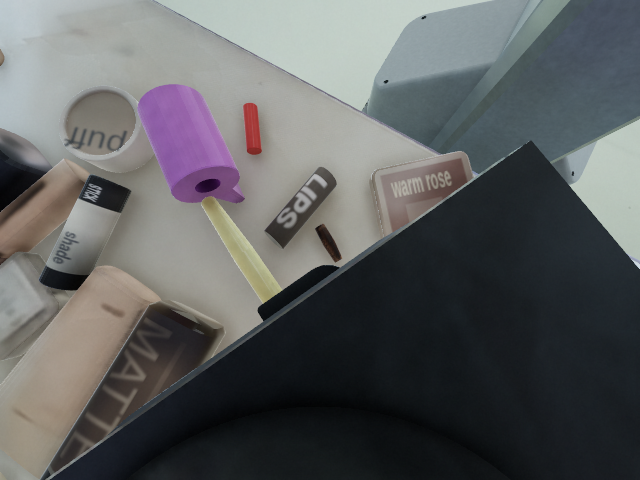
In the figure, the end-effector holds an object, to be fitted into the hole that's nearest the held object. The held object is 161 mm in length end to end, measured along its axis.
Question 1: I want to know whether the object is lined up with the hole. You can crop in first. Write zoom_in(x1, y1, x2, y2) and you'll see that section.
zoom_in(160, 150, 300, 290)
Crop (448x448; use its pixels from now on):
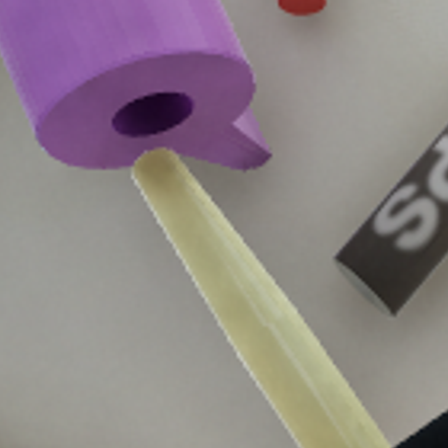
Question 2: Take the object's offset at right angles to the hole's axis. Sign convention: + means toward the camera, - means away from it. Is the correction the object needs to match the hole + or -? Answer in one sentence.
The correction is +.
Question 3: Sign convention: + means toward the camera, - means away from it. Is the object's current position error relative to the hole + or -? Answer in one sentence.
The error is -.
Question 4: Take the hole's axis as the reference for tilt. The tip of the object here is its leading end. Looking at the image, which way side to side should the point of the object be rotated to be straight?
Right
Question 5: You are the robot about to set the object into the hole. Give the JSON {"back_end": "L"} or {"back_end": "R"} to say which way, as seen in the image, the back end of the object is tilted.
{"back_end": "R"}
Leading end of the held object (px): (149, 159)
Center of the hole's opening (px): (153, 115)
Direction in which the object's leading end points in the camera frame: [-0.59, -0.80, 0.09]
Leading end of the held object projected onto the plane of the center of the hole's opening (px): (135, 127)
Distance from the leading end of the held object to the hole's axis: 4 mm
